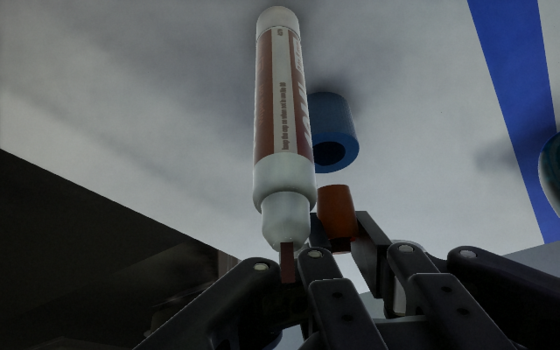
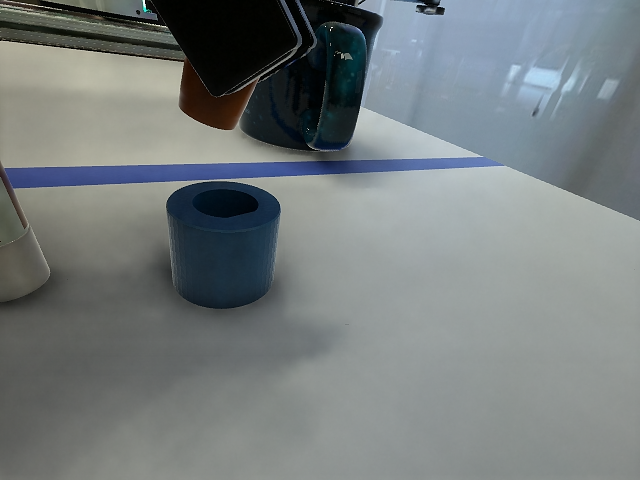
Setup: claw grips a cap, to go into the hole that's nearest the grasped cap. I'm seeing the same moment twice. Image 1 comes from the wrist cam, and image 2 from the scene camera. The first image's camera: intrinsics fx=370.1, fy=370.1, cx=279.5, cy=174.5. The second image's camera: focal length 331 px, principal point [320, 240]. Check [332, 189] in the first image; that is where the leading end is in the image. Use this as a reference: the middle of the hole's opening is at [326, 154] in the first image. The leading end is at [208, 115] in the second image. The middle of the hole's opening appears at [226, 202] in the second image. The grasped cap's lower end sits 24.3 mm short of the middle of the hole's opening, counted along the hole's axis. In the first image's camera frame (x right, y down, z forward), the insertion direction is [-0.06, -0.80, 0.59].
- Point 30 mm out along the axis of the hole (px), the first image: [335, 205]
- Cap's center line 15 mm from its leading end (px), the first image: [336, 222]
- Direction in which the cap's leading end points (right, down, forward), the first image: [-0.07, -0.94, 0.32]
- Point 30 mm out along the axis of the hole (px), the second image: [227, 95]
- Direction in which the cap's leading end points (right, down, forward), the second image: [-0.45, 0.75, 0.48]
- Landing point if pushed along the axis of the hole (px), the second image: [209, 200]
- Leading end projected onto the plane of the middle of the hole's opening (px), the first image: [325, 147]
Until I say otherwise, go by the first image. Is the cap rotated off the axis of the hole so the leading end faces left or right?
Right
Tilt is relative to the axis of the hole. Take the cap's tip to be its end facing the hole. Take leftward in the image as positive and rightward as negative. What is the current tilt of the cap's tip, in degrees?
-3°
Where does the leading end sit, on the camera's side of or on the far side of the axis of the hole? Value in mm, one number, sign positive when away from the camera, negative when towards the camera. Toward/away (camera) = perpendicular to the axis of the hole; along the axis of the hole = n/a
-4.9
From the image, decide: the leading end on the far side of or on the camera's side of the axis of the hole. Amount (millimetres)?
4.9 mm to the camera's side
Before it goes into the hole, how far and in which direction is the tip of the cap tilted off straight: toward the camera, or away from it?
18° toward the camera
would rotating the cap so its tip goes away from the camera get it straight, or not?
yes
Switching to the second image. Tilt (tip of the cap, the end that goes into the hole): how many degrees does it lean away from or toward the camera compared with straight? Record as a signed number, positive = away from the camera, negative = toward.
6°
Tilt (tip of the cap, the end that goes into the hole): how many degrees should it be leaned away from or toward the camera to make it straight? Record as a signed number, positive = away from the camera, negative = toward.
-6°
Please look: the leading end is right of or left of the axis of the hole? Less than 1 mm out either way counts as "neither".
Left
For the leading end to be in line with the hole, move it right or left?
Right
